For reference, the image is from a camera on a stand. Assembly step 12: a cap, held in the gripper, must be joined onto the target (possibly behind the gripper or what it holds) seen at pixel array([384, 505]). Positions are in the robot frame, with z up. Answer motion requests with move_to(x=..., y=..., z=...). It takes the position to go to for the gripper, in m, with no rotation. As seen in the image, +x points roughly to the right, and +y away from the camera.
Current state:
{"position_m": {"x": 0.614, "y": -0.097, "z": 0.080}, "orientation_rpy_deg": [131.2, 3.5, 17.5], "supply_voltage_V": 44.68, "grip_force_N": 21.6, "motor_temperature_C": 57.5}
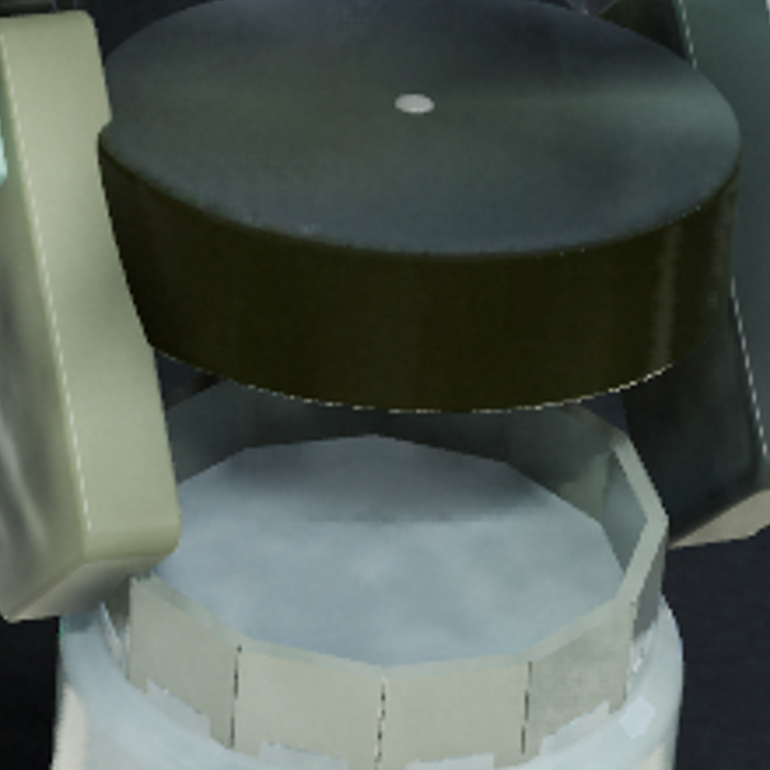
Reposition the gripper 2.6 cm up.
move_to(x=0.614, y=-0.097, z=0.106)
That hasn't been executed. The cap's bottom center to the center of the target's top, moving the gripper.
move_to(x=0.613, y=-0.108, z=0.068)
